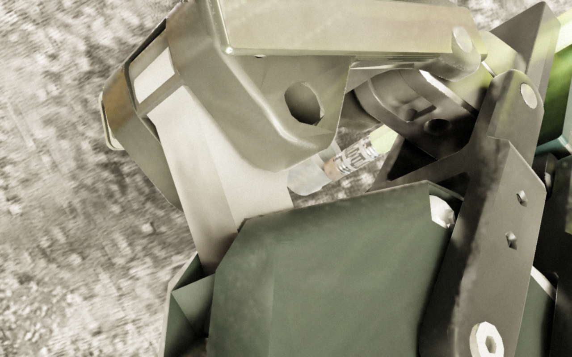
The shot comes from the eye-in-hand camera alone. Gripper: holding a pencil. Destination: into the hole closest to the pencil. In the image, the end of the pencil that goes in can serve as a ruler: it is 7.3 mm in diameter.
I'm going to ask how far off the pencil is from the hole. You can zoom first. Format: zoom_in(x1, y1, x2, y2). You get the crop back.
zoom_in(310, 90, 430, 210)
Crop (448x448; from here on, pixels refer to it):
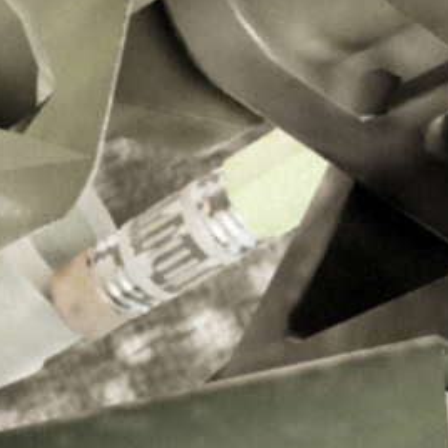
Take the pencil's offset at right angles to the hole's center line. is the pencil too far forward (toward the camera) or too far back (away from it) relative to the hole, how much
too far forward, 5 mm
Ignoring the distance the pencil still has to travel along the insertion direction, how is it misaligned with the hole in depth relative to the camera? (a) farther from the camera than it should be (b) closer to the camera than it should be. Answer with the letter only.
b
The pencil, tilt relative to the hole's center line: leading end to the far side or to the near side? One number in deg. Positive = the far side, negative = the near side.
-1
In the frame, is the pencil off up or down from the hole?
down
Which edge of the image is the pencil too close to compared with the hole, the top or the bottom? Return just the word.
bottom
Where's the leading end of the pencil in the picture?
(74, 305)
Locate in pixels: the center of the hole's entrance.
(61, 233)
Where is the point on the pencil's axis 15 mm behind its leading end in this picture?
(210, 223)
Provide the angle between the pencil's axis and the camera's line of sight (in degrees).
58
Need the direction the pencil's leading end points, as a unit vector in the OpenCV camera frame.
[-0.69, 0.43, 0.58]
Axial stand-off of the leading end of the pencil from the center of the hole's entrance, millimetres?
0 mm
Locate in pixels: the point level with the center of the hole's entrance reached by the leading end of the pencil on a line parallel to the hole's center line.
(70, 307)
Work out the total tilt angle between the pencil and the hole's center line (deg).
1
